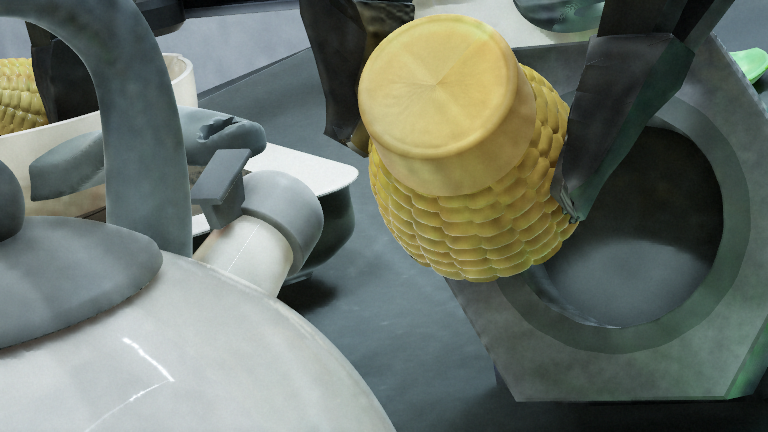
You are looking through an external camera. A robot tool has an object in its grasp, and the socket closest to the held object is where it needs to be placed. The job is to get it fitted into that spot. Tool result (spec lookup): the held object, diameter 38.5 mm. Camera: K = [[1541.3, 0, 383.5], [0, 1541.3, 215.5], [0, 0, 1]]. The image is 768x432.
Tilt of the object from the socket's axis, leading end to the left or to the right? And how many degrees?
4° left
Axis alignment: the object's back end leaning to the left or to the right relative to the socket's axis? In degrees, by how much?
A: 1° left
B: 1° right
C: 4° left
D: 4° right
D
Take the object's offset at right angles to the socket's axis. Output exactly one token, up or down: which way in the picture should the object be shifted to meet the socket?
down
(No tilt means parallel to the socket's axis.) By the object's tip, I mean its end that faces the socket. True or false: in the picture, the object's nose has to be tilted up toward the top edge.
True
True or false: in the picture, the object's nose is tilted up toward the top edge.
False
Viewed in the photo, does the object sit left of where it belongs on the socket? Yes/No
Yes
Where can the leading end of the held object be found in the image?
(487, 184)
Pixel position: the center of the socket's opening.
(612, 217)
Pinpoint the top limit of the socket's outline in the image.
(610, 108)
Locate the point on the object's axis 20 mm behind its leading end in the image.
(462, 136)
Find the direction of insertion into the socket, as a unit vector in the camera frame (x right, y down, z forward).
[0.35, 0.08, 0.93]
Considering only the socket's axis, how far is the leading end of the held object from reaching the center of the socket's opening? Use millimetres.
Can't tell exactly when looking along the axis: roughly 19 to 50 mm. A side view would settle it.
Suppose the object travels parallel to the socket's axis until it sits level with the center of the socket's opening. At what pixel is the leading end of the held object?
(521, 196)
